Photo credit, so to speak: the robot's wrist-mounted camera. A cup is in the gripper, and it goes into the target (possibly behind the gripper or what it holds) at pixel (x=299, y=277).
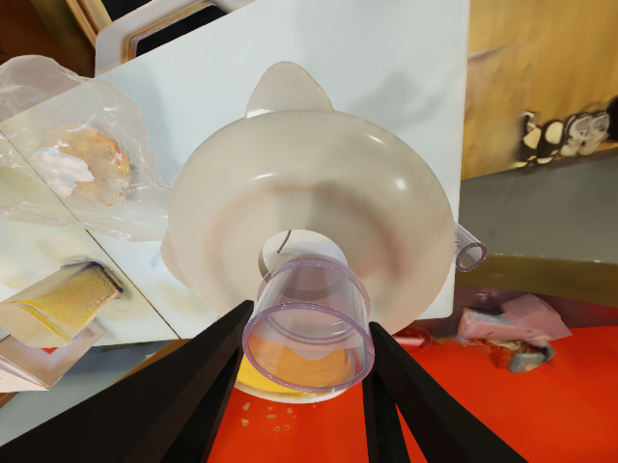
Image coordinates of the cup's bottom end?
(314,292)

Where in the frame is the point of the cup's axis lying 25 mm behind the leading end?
(307,343)

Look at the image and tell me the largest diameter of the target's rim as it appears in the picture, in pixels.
198 px

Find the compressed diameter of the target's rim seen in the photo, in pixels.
152 px

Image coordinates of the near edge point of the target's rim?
(313,183)

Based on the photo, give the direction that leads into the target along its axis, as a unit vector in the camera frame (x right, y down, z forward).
[0.11, -0.49, 0.86]

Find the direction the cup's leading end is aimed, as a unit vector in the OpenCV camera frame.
[0.11, -0.44, 0.89]

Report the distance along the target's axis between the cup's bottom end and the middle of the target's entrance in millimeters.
7.1 mm

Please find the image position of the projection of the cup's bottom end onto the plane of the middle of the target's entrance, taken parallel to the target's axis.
(315,280)

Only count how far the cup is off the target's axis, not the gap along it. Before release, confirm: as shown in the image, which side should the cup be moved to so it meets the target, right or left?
Left

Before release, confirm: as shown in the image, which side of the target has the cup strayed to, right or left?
Right

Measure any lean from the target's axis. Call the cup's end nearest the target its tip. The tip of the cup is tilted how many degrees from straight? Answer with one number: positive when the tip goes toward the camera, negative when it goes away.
-4°

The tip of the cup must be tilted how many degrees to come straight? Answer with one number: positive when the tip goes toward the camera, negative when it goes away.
+4°

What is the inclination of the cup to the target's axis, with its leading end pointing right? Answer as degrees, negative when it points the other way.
1
